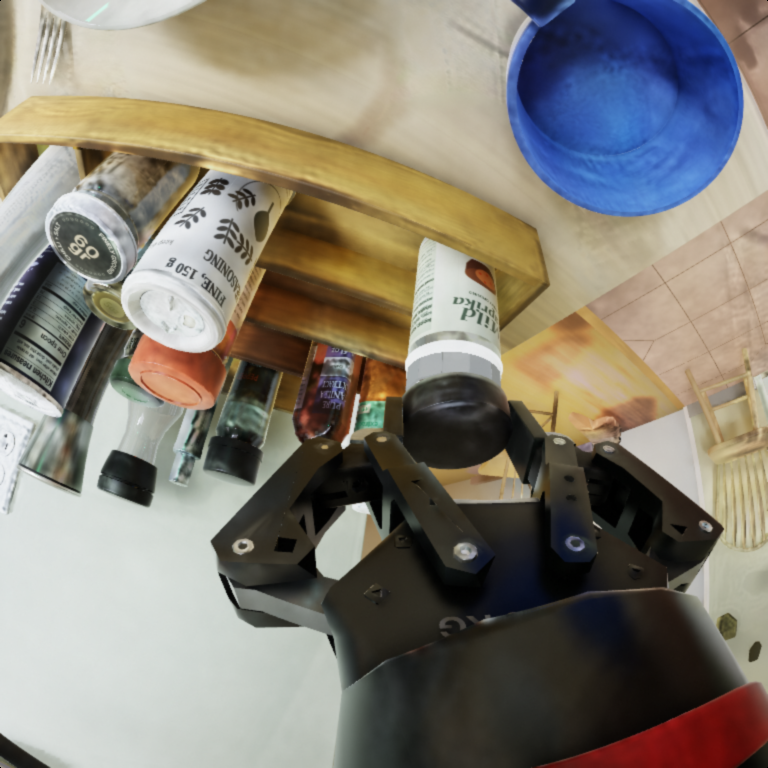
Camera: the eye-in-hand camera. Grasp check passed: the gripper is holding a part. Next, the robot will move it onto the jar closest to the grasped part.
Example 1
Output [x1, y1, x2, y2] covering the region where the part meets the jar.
[370, 310, 540, 480]
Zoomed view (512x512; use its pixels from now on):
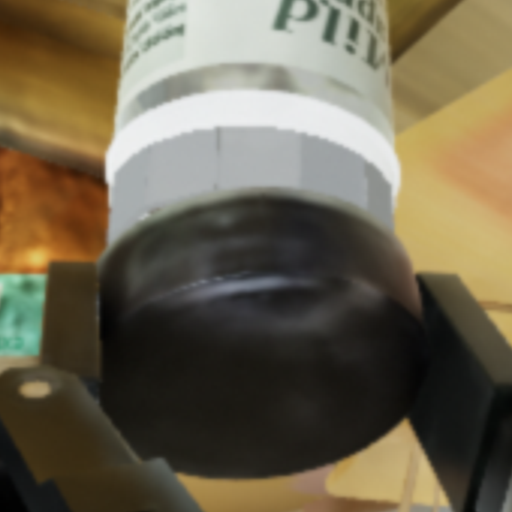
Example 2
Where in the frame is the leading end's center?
(249, 306)
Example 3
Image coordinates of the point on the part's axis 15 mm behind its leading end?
(258, 386)
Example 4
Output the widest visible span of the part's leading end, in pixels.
334 px
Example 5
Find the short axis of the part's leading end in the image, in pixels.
216 px
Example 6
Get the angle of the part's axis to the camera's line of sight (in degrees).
50 deg
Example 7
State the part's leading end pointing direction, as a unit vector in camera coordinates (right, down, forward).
[0.04, -0.71, 0.70]
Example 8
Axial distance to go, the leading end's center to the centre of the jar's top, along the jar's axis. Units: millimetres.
7.5 mm
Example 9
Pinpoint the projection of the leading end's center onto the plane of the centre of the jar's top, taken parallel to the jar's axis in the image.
(251, 263)
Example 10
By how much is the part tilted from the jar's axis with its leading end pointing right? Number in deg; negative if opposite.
-7
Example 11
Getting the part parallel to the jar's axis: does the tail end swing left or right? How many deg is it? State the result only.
left, 7 deg
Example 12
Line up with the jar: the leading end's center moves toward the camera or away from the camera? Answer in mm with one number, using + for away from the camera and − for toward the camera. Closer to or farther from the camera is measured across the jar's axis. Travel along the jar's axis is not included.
0.3
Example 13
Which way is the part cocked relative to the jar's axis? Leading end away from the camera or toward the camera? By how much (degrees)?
away, 14 deg
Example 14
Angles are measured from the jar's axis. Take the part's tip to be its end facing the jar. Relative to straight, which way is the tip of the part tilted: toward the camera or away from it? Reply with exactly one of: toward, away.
away
